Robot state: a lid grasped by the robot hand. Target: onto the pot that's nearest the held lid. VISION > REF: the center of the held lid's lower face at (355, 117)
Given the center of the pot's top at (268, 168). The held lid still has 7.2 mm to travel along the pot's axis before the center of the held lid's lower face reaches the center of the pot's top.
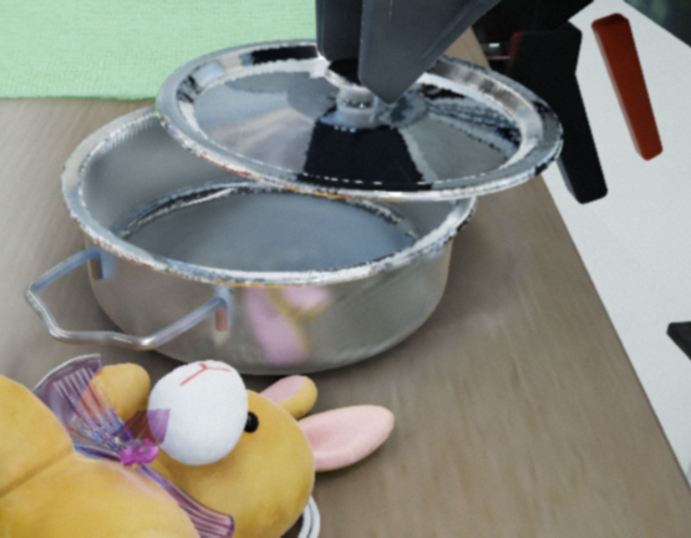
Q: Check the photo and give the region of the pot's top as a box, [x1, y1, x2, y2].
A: [58, 88, 478, 280]
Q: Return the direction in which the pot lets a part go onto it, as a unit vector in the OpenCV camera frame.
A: [0.01, 0.84, 0.54]
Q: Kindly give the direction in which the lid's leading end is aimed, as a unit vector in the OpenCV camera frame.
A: [-0.04, 0.85, 0.52]
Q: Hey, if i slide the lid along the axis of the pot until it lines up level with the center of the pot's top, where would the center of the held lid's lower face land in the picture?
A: (353, 143)
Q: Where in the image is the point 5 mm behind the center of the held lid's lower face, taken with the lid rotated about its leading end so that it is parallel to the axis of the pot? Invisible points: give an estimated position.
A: (356, 98)
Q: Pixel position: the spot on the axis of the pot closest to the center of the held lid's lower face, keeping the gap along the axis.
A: (268, 140)
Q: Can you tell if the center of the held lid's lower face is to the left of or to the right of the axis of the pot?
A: right
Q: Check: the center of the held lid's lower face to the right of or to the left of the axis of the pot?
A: right
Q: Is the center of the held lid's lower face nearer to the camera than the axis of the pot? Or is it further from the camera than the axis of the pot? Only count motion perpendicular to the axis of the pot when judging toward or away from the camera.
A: further
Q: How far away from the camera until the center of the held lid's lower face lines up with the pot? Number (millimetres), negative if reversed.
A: -15.0
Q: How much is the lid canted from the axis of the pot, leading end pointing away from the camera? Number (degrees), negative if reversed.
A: -2
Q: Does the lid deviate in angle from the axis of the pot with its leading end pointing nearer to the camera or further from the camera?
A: nearer
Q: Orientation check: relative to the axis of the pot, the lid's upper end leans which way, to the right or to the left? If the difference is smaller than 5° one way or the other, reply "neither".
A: neither
